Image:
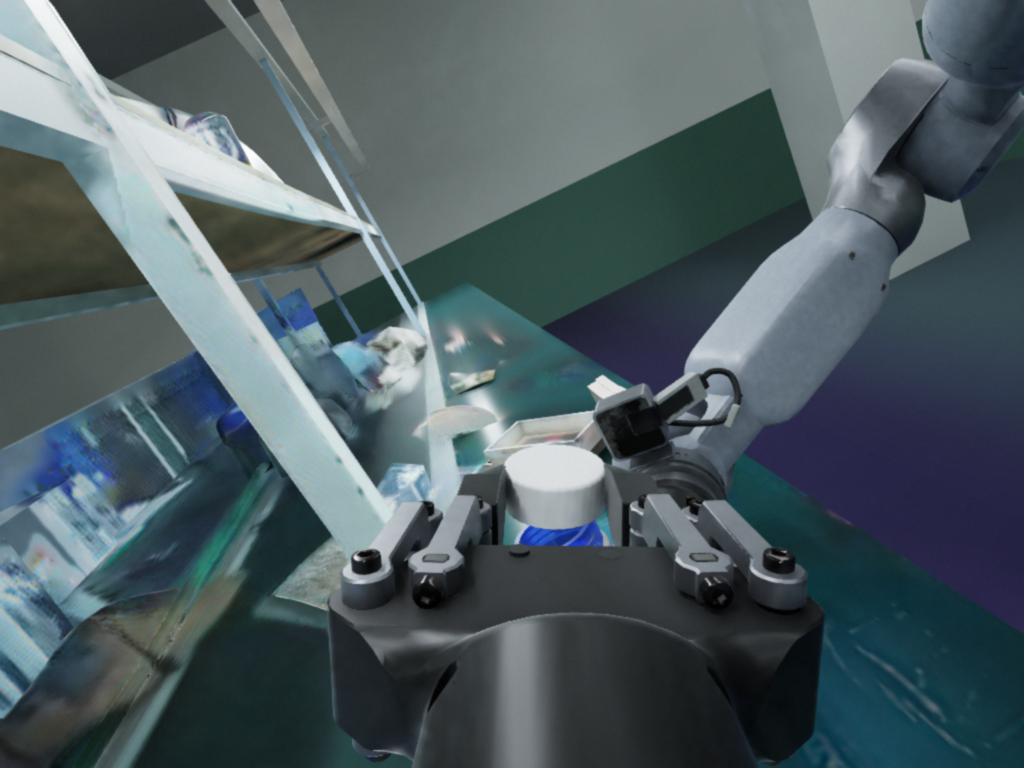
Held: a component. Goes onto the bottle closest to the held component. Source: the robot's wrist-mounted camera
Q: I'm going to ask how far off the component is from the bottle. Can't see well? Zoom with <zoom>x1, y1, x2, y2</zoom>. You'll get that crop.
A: <zoom>460, 410, 630, 580</zoom>
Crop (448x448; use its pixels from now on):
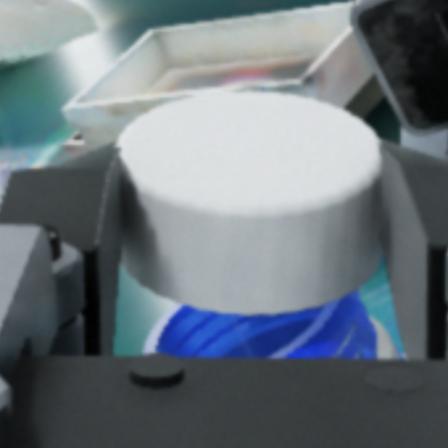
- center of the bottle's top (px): (241, 316)
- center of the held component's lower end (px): (248, 243)
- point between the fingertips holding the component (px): (247, 160)
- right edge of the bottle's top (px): (340, 267)
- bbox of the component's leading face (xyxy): [115, 182, 383, 315]
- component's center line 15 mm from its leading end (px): (249, 145)
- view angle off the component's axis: 61 degrees
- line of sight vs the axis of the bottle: 62 degrees
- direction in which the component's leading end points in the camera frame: [0.02, 0.95, 0.32]
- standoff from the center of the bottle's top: 8 mm
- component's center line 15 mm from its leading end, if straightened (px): (204, 152)
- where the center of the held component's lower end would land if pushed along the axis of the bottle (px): (272, 292)
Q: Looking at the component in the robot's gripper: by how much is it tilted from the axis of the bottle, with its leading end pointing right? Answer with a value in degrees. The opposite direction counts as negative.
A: -23
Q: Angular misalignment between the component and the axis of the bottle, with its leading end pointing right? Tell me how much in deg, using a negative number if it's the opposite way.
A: -23
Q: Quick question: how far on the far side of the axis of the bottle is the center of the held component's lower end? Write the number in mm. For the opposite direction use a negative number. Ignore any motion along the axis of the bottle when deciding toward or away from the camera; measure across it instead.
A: 2
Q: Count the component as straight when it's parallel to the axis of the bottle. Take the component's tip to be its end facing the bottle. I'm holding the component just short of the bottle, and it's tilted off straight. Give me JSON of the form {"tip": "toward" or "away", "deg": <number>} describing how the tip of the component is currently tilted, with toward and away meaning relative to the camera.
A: {"tip": "away", "deg": 7}
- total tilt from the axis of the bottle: 24 degrees
